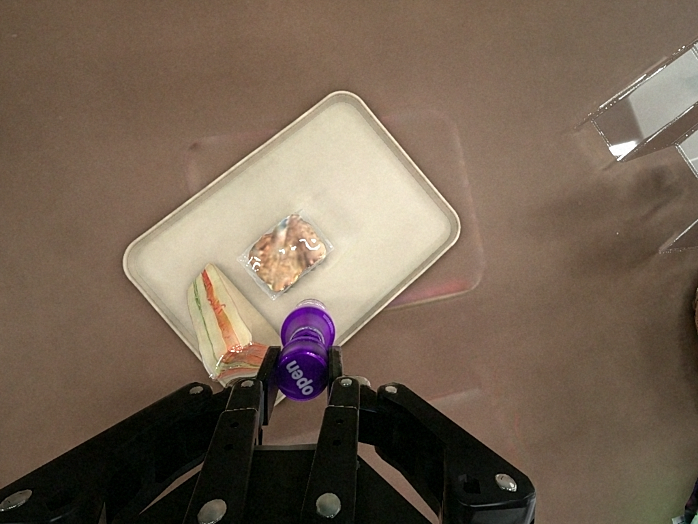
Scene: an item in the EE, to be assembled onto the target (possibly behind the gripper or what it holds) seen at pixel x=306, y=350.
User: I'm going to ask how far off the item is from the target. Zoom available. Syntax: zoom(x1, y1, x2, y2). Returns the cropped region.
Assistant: zoom(250, 320, 350, 420)
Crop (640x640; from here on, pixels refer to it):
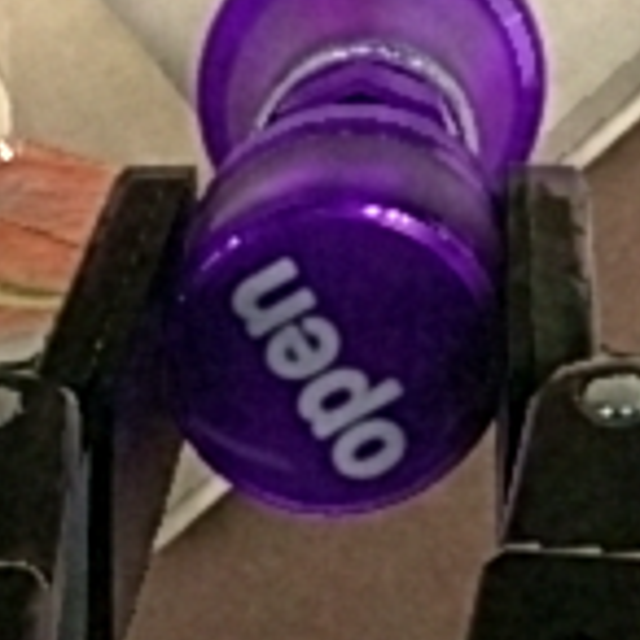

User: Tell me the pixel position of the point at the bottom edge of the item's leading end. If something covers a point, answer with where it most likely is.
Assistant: (354, 413)

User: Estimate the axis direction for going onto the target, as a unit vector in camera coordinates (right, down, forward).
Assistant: [-0.12, 0.07, 0.99]

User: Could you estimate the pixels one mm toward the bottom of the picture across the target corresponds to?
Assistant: 9.5

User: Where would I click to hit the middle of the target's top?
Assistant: (359, 192)

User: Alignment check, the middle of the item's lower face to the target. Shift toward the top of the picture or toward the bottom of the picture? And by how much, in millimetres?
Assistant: down, 1.7 mm

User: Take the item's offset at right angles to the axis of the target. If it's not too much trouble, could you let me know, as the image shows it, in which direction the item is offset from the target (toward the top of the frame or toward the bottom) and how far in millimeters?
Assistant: Toward the top of the frame, 1.7 mm

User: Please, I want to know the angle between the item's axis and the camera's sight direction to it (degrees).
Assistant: 27 degrees

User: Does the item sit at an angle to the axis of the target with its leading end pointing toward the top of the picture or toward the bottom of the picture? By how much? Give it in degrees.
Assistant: up, 11 degrees

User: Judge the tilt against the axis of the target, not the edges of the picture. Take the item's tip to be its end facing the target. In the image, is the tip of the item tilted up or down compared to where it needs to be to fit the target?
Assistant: up

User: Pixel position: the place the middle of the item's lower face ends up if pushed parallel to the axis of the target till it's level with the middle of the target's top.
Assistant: (364, 176)

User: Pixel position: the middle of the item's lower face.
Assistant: (353, 260)

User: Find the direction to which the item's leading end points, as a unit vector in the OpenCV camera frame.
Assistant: [-0.07, -0.13, 0.99]
